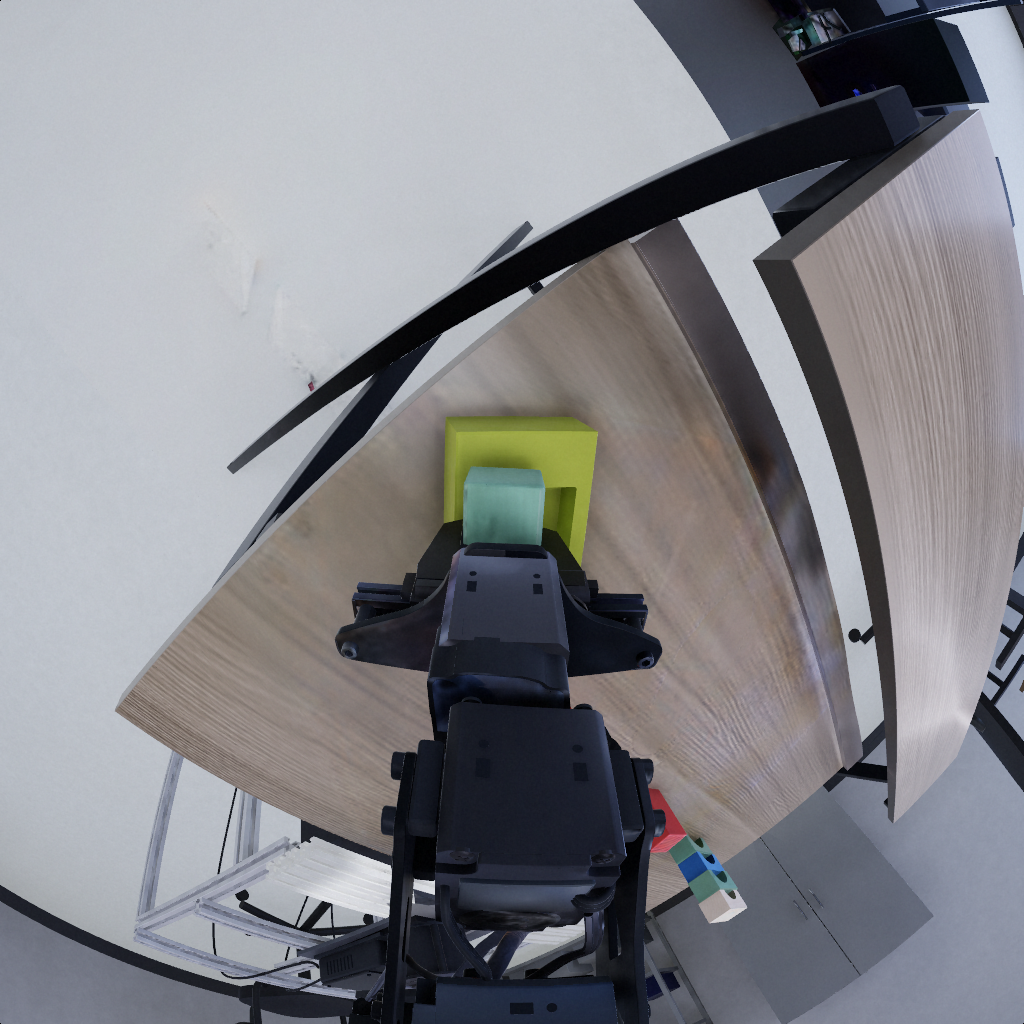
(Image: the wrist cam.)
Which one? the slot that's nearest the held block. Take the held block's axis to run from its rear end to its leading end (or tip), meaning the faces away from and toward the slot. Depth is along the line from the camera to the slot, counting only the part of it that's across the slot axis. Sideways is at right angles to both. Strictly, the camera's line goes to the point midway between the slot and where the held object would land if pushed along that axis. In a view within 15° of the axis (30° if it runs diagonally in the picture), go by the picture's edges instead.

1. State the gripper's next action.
Tilt the held block's rear end 10 degrees right and 14 degrees away from the camera, pivoting on its leading end. Shift the held block 0.94 cm right and 2.24 cm away from the camera. Then guide it straight in.

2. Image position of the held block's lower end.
[502, 538]

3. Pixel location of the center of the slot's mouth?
[537, 552]

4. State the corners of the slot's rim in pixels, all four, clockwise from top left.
[508, 489], [576, 486], [562, 606], [500, 613]

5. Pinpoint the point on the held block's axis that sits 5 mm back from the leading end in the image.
[502, 542]

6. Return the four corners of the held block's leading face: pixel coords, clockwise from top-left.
[470, 465], [541, 468], [532, 604], [467, 601]

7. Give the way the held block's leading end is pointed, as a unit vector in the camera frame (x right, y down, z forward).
[-0.01, -0.29, 0.96]

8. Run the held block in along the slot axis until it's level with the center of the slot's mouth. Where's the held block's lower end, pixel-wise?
[497, 528]

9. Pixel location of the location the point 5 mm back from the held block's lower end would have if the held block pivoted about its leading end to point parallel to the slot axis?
[505, 543]
